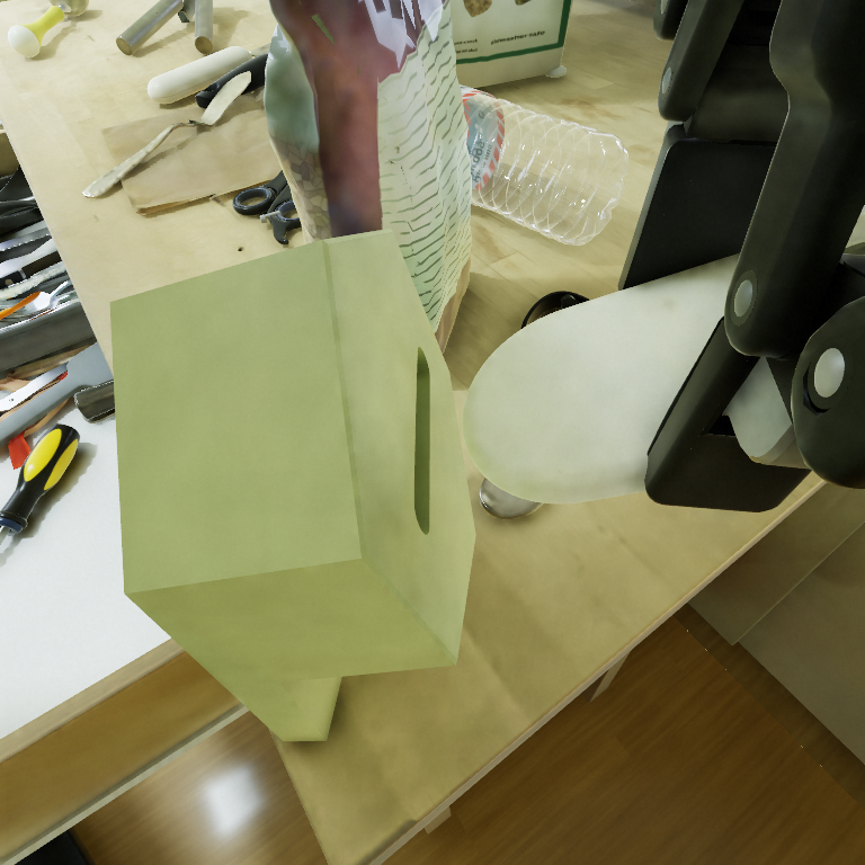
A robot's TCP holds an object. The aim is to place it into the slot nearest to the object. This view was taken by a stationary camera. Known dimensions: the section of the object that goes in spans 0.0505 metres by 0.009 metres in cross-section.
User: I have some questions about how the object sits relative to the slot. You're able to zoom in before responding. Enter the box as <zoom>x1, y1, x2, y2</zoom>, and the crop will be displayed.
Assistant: <zoom>390, 300, 790, 700</zoom>
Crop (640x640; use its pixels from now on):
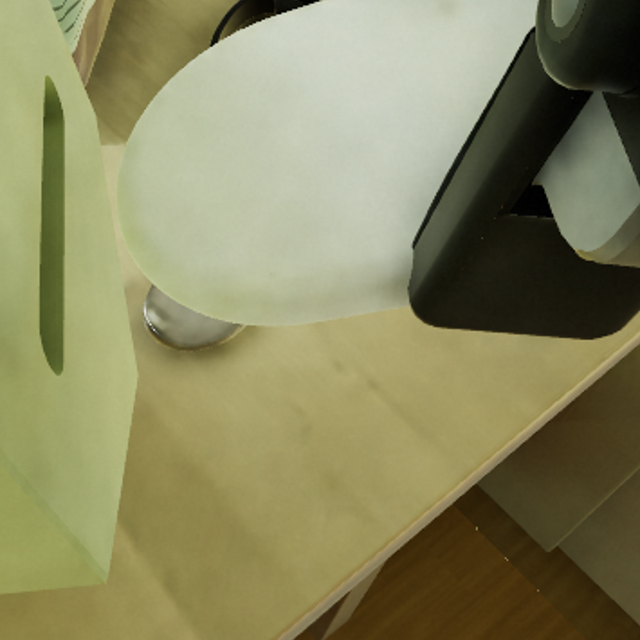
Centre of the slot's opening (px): [53, 209]
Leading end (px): [119, 196]
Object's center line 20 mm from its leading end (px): [255, 160]
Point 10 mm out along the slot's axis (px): [120, 195]
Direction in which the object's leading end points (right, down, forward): [-0.87, 0.23, 0.44]
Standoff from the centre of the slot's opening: 9.7 mm
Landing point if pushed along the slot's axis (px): [54, 209]
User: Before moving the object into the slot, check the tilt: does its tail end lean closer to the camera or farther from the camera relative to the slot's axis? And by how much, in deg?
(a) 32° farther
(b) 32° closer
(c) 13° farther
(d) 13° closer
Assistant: d
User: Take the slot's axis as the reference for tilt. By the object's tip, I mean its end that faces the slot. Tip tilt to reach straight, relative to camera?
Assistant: 13° toward the camera.
